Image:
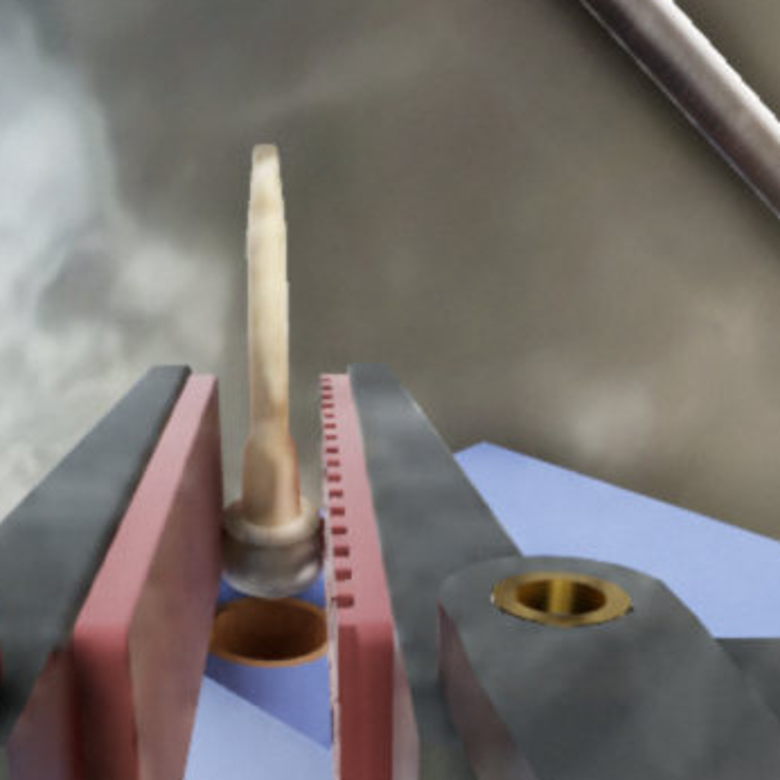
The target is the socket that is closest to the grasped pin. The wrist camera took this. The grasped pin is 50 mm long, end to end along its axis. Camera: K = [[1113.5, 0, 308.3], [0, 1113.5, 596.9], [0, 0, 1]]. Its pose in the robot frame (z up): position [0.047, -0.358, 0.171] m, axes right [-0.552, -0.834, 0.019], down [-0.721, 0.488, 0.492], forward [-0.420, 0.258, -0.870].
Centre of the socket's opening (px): (269, 630)
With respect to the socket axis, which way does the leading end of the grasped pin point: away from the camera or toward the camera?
Away
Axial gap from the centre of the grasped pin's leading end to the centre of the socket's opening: 3.9 mm
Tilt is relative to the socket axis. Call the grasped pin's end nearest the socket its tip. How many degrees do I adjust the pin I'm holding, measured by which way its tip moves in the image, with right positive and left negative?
-2°
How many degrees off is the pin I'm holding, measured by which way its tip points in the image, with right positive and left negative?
2°
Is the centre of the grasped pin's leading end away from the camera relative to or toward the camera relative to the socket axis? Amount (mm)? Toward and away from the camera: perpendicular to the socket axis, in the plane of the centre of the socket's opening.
Away, 4.9 mm
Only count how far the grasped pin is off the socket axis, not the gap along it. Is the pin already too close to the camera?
No
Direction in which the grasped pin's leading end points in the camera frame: [-0.01, 0.76, 0.65]
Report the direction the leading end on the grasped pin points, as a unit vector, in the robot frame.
[-0.82, 0.55, -0.19]
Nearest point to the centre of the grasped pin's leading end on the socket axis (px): (270, 601)
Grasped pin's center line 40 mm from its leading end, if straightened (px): (279, 227)
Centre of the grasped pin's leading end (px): (272, 580)
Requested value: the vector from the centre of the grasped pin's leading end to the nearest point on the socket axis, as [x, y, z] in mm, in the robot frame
[0.1, 0.2, 4.9]
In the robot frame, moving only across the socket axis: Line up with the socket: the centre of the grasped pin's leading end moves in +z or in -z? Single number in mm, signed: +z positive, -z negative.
+4.9
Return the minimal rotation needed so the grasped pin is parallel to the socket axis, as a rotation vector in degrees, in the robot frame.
[6, 9, -2]
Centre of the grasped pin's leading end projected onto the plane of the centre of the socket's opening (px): (272, 608)
